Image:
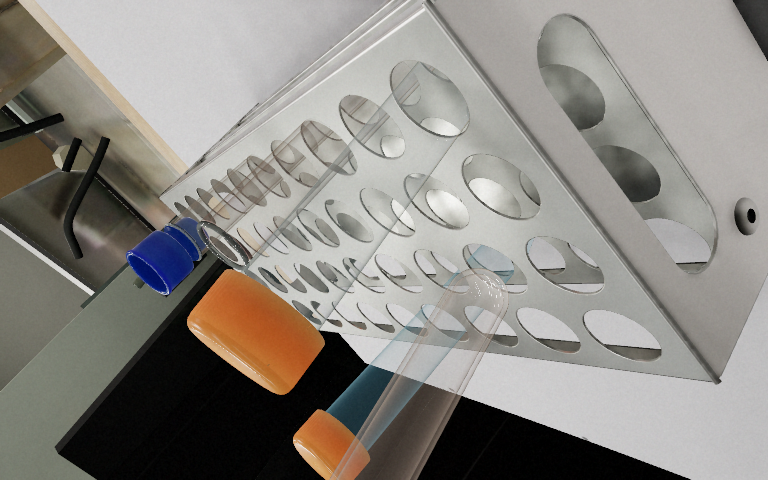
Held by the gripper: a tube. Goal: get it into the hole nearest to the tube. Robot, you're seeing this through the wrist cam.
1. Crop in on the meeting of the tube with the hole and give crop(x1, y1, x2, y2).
crop(290, 180, 570, 460)
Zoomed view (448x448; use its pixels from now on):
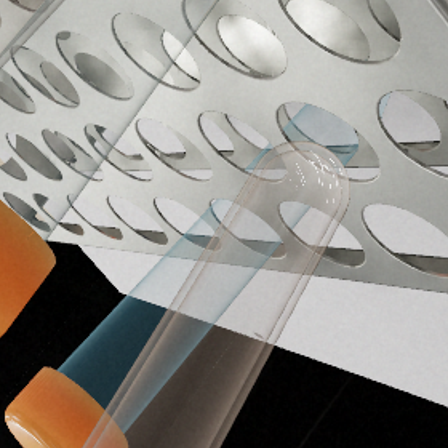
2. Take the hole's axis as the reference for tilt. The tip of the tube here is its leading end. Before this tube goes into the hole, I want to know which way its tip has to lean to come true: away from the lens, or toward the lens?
Toward the lens
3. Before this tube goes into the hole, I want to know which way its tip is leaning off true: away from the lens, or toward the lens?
Away from the lens
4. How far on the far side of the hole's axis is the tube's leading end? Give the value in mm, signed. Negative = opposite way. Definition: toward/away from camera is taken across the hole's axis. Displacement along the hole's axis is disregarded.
-0.7
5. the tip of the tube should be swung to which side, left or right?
right
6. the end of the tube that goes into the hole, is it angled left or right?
left
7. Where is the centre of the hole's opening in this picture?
(327, 143)
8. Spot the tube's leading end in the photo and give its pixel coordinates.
(320, 154)
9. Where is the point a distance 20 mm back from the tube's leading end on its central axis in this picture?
(263, 254)
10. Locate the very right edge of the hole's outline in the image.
(377, 176)
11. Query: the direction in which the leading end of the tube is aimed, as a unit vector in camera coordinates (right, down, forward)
[0.50, -0.69, 0.52]
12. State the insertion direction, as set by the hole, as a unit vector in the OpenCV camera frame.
[0.57, -0.72, 0.40]
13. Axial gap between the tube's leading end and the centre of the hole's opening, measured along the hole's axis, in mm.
2.7 mm
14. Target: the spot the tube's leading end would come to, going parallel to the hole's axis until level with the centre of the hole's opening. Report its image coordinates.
(328, 141)
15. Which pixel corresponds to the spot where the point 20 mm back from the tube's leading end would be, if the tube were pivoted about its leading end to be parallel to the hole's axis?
(252, 255)
